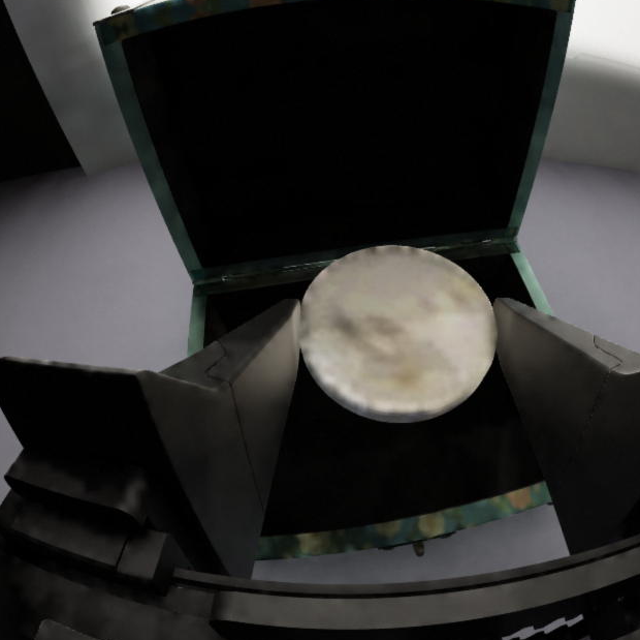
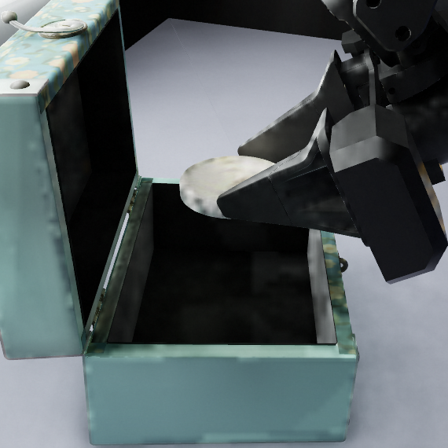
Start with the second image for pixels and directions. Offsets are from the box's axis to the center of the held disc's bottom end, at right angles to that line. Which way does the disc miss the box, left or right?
right
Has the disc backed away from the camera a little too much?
Yes
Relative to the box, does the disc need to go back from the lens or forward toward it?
Forward toward the lens, 1 mm.
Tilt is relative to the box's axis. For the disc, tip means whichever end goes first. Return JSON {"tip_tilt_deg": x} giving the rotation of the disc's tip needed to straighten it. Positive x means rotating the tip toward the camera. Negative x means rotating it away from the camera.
{"tip_tilt_deg": -2.6}
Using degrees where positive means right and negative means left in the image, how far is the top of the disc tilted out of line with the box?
-2.3°
